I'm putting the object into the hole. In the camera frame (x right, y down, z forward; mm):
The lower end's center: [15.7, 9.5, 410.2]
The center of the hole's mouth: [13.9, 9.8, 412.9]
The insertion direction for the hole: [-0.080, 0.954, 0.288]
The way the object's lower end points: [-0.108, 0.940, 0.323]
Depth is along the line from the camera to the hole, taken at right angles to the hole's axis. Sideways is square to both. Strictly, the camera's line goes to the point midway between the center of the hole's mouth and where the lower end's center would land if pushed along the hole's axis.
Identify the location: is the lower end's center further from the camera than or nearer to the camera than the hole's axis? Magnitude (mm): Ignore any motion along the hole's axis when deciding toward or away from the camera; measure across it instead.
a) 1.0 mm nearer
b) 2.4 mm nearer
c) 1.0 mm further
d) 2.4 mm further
b
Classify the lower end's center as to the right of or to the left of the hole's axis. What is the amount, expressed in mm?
1.8 mm right
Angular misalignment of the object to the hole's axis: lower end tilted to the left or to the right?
left
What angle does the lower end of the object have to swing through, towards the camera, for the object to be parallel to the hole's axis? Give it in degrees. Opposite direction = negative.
2
